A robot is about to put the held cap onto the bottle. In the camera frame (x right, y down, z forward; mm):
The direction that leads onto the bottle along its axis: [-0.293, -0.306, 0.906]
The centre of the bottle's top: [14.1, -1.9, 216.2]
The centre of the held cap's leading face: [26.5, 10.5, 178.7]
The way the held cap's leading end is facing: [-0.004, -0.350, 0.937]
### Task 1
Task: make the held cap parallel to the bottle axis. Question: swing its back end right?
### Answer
Yes

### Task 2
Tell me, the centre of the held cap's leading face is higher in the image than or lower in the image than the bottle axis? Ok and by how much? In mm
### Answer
0 mm

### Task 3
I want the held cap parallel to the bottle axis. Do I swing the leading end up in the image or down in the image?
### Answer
Down
